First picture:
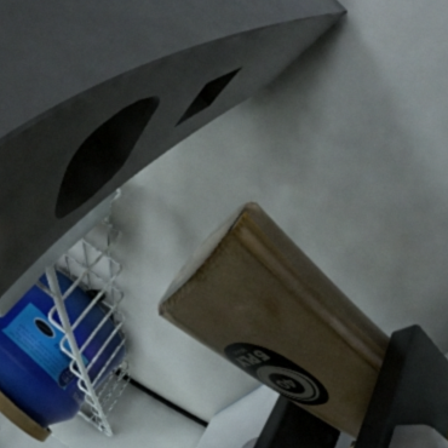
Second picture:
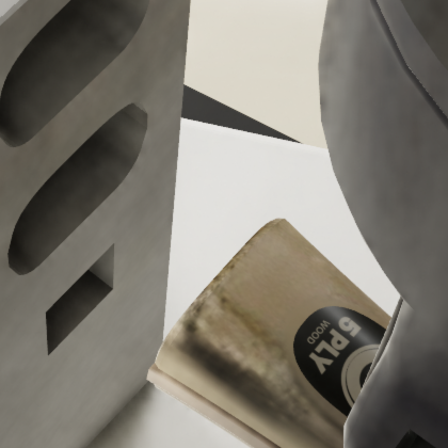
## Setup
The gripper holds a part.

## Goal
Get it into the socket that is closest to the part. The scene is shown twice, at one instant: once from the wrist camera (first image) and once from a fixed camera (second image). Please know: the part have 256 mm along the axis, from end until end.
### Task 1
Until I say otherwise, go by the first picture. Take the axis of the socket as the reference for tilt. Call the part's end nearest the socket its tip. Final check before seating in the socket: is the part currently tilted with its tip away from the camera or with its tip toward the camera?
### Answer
It is tilted with its tip 2° toward the camera.
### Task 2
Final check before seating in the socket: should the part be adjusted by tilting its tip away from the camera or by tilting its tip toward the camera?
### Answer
It should be adjusted by tilting its tip 2° away from the camera.
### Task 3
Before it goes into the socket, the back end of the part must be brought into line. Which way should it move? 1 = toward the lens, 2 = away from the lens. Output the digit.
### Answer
1
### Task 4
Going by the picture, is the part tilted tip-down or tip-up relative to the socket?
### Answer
tip-down
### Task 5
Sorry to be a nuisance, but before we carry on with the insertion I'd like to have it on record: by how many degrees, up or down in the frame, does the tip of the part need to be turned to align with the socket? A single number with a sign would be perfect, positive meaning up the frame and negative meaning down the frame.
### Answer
+3°
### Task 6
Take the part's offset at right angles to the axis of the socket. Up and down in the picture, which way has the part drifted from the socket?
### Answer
Down
